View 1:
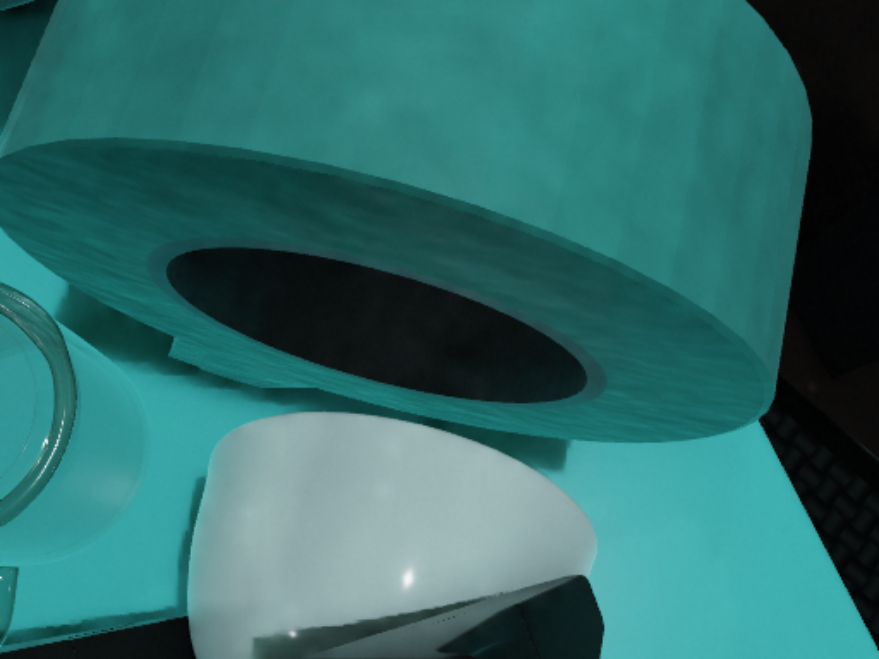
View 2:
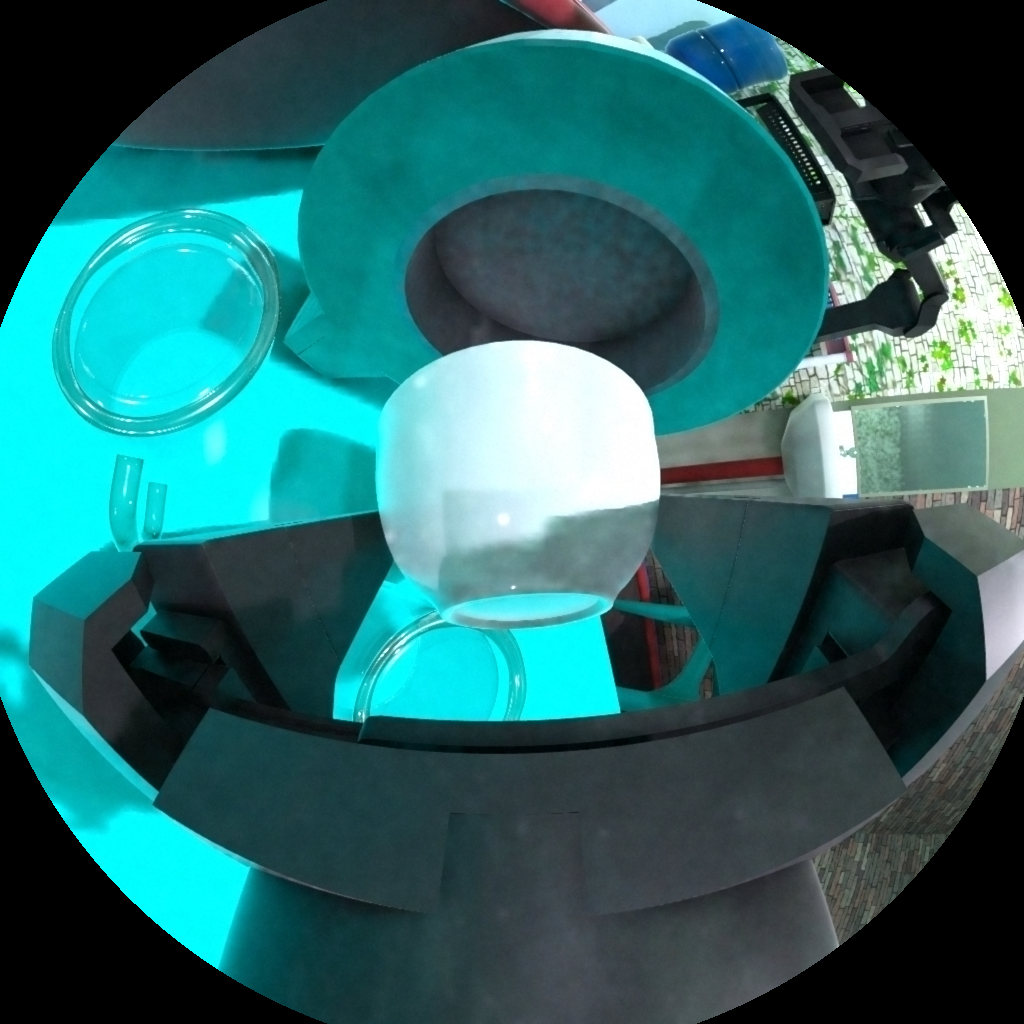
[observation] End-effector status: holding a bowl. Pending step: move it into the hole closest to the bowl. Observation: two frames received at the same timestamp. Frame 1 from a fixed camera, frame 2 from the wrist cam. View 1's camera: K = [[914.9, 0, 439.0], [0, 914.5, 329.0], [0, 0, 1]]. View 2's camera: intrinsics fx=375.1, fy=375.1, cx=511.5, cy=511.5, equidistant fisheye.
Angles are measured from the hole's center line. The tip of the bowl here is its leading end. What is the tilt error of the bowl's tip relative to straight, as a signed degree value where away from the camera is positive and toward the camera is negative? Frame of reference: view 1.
+19°
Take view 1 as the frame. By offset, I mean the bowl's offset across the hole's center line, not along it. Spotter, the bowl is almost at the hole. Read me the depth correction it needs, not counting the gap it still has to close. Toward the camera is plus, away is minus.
+20.2 mm
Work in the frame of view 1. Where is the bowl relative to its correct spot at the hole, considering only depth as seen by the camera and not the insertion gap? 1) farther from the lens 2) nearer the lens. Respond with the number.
1
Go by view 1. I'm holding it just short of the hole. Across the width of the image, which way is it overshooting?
To the right.
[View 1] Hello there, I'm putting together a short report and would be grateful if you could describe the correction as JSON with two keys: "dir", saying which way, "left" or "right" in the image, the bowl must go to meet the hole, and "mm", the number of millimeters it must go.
{"dir": "left", "mm": 14.1}
